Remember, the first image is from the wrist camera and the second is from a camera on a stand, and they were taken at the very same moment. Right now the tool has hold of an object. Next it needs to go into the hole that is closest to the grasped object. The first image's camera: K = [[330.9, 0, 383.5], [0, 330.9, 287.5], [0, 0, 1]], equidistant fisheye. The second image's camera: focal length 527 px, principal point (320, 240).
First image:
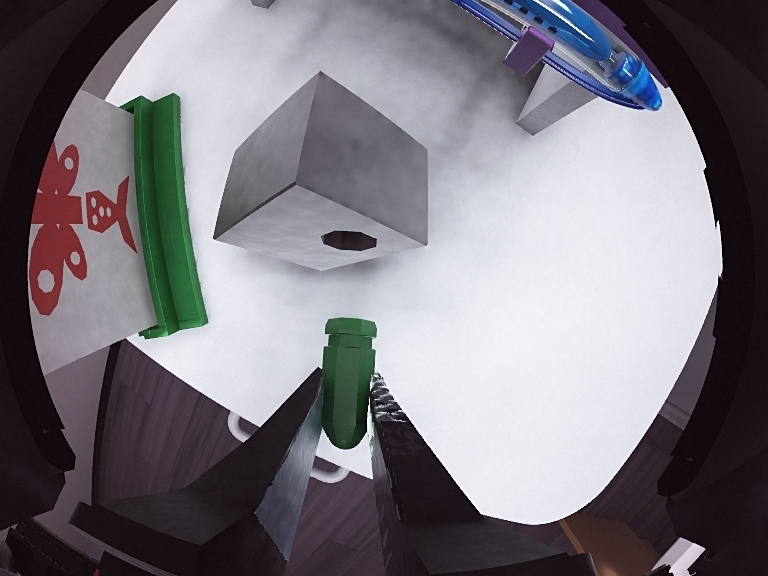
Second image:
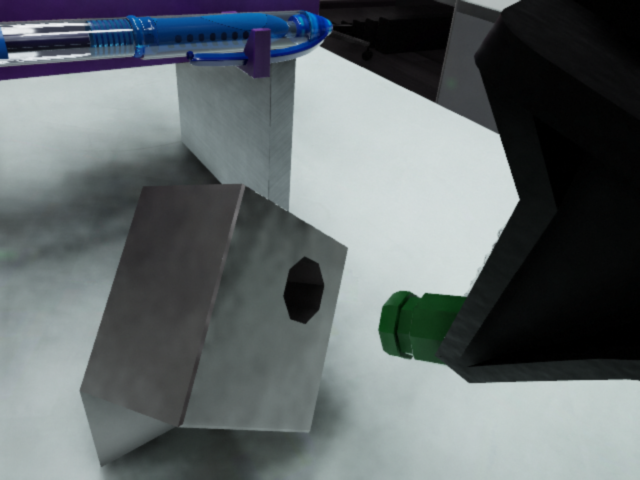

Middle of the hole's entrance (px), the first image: (349, 241)
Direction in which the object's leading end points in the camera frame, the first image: [0.05, -0.97, 0.24]
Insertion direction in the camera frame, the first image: [0.05, -0.97, 0.22]
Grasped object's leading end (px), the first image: (352, 321)
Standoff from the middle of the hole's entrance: 25.0 mm
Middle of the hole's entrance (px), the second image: (304, 290)

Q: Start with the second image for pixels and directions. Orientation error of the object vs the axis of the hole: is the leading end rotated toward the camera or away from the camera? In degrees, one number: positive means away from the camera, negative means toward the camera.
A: 1
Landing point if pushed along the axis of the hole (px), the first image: (357, 250)
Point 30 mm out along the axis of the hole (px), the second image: (400, 301)
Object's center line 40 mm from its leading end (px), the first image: (345, 438)

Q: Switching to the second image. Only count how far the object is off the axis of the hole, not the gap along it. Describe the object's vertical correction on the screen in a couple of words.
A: Move it up

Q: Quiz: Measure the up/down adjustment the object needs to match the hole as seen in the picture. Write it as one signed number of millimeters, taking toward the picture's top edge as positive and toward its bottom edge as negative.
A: +5.8 mm
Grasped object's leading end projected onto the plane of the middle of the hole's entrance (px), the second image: (316, 312)
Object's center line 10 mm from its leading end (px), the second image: (427, 328)
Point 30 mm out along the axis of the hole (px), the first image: (341, 333)

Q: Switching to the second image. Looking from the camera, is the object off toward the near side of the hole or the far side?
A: Far side

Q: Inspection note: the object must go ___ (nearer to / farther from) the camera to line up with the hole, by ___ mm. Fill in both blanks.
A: Nearer to, 7.4 mm
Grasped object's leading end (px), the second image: (392, 323)

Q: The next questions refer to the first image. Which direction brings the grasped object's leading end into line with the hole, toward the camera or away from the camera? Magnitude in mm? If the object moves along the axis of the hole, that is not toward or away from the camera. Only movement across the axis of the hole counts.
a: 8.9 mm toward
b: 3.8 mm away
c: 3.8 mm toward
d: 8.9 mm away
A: a

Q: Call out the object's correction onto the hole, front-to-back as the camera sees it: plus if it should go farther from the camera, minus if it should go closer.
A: -8.9 mm

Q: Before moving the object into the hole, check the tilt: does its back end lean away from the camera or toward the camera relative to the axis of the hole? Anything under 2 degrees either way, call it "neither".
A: neither

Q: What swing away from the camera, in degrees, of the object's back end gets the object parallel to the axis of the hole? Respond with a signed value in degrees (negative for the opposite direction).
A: 1
